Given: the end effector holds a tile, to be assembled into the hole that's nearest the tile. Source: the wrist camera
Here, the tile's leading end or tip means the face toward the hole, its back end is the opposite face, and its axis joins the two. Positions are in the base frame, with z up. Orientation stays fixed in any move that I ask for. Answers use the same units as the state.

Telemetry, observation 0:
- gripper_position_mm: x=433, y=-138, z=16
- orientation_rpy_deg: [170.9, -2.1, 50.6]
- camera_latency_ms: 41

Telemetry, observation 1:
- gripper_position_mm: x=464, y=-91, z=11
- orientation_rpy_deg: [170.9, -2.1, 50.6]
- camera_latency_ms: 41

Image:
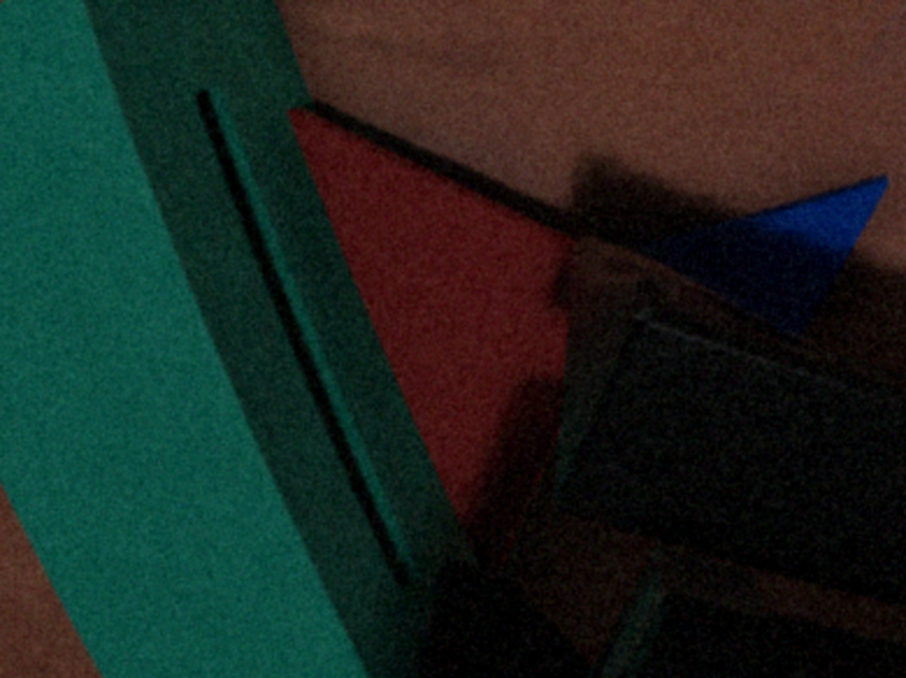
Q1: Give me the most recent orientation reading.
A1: [170.9, -2.1, 50.6]
